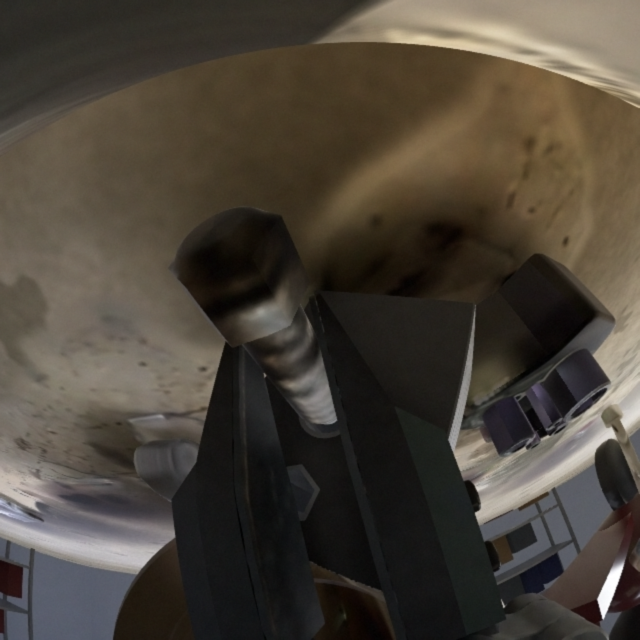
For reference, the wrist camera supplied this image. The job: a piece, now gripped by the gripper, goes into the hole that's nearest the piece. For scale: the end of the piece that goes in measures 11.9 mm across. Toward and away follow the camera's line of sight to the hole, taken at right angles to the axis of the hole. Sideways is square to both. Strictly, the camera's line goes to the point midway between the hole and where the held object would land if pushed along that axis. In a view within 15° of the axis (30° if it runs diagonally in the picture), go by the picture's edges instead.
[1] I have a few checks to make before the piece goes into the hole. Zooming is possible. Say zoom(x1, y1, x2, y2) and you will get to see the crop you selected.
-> zoom(230, 300, 410, 480)
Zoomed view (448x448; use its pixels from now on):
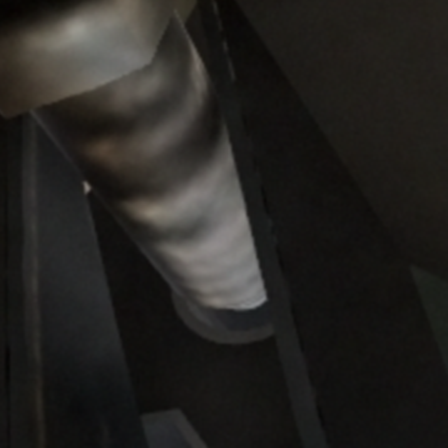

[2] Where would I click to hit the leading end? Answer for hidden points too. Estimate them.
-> [248, 285]

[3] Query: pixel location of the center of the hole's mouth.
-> [243, 270]

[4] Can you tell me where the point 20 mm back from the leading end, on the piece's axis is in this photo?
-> [178, 178]

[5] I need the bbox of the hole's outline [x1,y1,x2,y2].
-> [182, 213, 308, 331]

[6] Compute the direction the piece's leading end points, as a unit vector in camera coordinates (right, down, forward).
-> [0.31, 0.66, 0.69]

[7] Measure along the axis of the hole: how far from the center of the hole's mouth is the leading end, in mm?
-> 1.6 mm

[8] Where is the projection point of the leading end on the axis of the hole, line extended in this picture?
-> [239, 264]

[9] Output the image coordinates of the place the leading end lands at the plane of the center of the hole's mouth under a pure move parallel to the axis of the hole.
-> [253, 291]

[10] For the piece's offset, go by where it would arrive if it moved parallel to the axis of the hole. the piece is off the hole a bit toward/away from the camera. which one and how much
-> toward, 2.7 mm

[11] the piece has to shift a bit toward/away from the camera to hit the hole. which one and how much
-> away, 2.7 mm

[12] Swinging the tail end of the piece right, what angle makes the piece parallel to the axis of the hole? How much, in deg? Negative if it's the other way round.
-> -1

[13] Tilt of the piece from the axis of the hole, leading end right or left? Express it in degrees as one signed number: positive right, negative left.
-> -1
